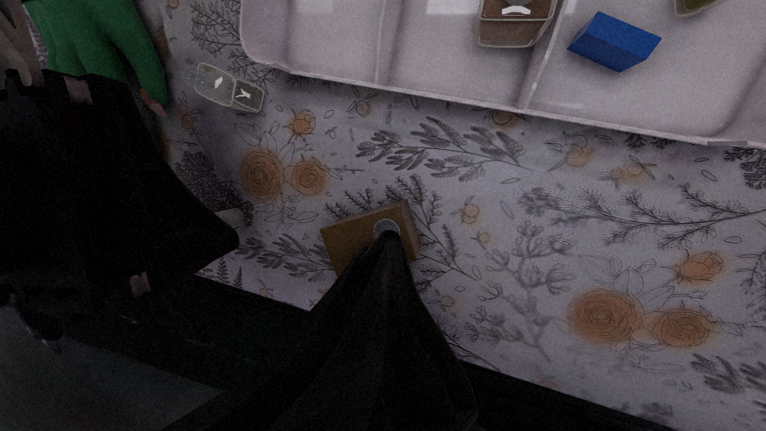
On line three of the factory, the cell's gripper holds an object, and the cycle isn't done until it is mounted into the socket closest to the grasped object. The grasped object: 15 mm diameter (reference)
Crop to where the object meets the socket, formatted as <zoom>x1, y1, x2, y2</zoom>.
<zoom>340, 190, 440, 290</zoom>
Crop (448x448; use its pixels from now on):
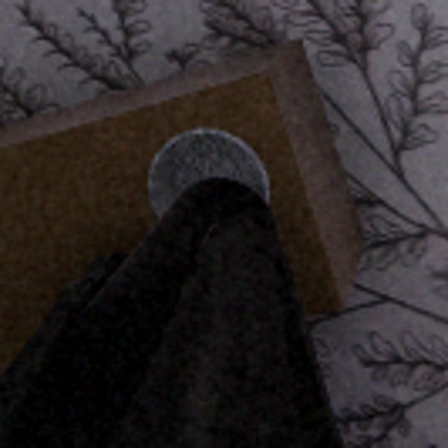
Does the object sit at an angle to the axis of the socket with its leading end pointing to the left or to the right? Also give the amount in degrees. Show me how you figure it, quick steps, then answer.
Leading end at [223, 228]
30 mm back along its center line: [150, 334]
If it were straight, that would be at [165, 311]
The difference has a component of 15.6 px to the left
At about 8.68 px/mm, that's 15.6 / 8.68 = 1.8 mm
Its back end leans asin(1.8 / 30) = 3° that way, so its leading end points to the right
So: Right, 3°
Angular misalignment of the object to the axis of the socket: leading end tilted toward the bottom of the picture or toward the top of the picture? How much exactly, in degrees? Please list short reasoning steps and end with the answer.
Leading end at [223, 228]
30 mm back along its center line: [150, 334]
If it were straight, that would be at [165, 311]
The difference has a component of 25.3 px toward the bottom of the picture
At about 8.32 px/mm, that's 25.3 / 8.32 = 3.0 mm
Its back end leans asin(3.0 / 30) = 6° that way, so its leading end points toward the top of the picture
So: Up, 6°
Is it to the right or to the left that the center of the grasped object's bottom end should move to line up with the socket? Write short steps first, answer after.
Leading end at [223, 228], socket at [208, 189]
Gap along the axis ≈ 0.9 mm
Pushed straight in, it lands at [224, 226]
Its miss has a component of 17.0 px to the right
Scale that way ≈ 7.18 px/mm
Offset = 17.0 / 7.18 = 2.4 mm
So: Left
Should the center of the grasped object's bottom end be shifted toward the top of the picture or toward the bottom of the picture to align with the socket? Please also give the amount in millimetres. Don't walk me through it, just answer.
Up, 5.2 mm
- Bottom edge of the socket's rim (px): [207, 243]
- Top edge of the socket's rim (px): [208, 133]
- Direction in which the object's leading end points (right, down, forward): [0.30, -0.31, 0.90]
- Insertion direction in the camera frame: [0.24, -0.21, 0.95]
